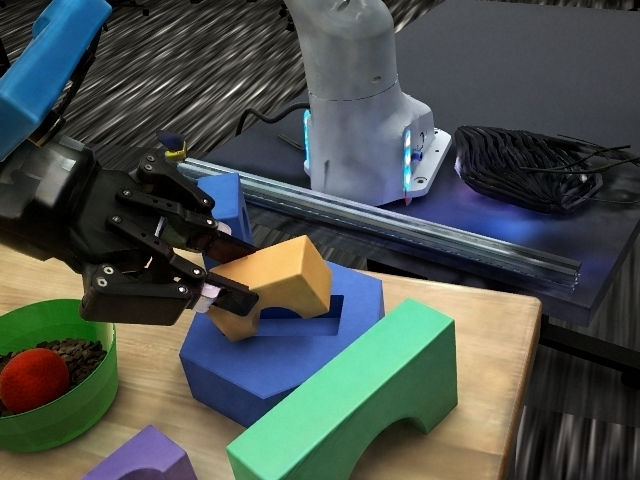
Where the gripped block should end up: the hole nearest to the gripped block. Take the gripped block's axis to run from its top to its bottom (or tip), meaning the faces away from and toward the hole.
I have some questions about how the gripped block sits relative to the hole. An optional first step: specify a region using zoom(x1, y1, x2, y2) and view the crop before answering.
zoom(220, 160, 470, 410)
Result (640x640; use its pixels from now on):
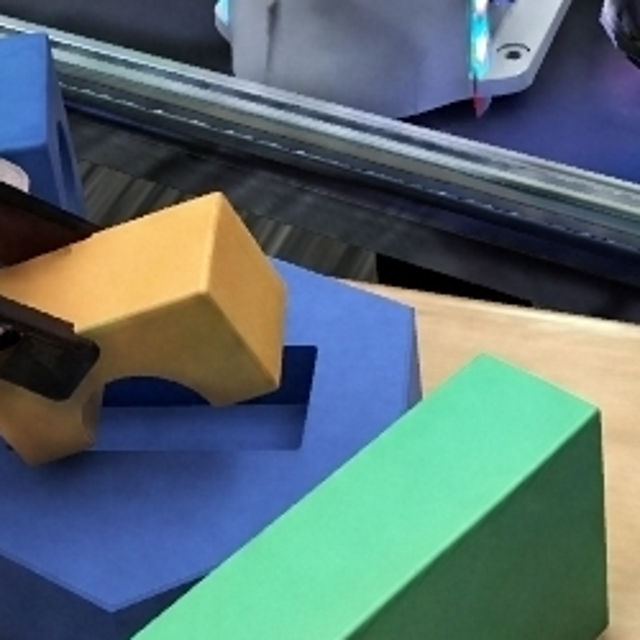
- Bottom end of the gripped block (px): (160,378)
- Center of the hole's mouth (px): (164,397)
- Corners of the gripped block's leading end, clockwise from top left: (50,368), (289,287), (283,390), (29,470)
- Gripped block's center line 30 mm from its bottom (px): (103,306)
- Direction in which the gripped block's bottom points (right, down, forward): [0.46, 0.69, 0.56]
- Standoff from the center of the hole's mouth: 14.5 mm
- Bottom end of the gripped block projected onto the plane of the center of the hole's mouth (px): (168,418)
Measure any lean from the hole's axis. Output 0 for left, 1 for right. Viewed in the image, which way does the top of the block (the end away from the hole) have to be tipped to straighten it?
1
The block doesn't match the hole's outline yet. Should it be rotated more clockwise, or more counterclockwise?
It should be rotated more clockwise.
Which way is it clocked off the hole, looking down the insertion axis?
Counterclockwise
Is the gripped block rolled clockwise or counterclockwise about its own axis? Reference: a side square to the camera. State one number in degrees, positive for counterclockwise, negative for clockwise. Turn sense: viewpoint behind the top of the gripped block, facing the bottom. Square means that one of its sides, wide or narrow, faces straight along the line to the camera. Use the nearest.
-31.6
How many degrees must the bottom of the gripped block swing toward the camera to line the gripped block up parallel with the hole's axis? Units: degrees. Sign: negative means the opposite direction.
0.8
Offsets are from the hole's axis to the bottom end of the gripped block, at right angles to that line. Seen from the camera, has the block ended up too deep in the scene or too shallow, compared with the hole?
Too shallow
